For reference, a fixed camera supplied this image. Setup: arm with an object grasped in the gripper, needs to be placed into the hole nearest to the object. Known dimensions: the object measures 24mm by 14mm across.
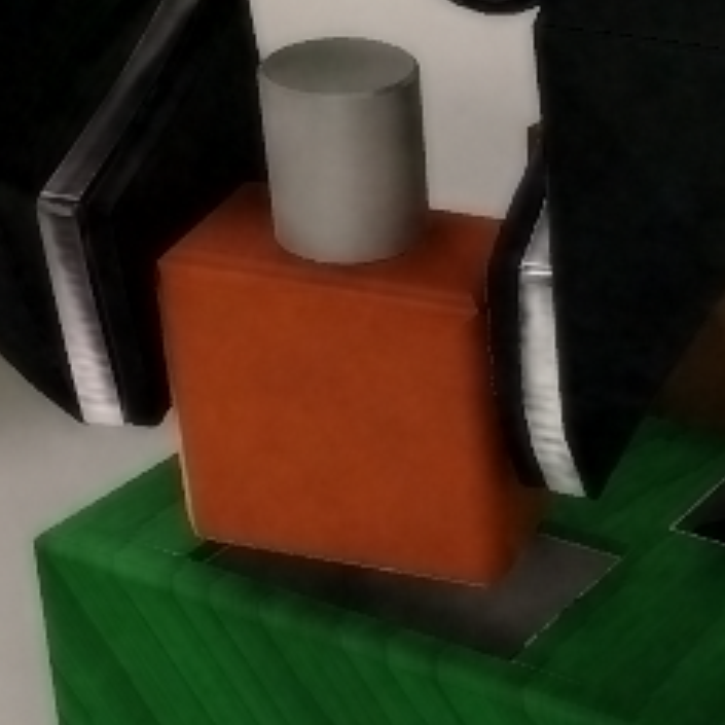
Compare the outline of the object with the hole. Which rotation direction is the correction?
Clockwise

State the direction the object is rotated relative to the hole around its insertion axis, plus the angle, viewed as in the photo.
counterclockwise, 12°

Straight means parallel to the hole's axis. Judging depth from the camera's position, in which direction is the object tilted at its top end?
Toward the camera's position

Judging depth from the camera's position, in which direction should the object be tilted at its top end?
Away from the camera's position

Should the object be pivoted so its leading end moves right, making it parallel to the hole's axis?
No

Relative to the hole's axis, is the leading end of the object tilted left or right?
Right

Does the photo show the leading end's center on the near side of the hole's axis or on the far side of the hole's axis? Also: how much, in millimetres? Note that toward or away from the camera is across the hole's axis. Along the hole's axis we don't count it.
Near side, 1 mm

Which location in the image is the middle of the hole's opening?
(414, 551)

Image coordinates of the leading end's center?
(379, 525)

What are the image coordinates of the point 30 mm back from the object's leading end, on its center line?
(346, 150)

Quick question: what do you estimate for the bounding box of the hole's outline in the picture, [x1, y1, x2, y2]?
[193, 461, 627, 655]

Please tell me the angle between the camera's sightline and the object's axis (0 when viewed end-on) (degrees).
55°

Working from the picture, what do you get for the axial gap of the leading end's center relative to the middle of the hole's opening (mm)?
3 mm

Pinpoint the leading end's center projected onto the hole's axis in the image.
(413, 519)

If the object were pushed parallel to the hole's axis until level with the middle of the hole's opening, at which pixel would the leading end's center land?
(380, 558)

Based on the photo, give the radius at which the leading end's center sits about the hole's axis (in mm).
3 mm
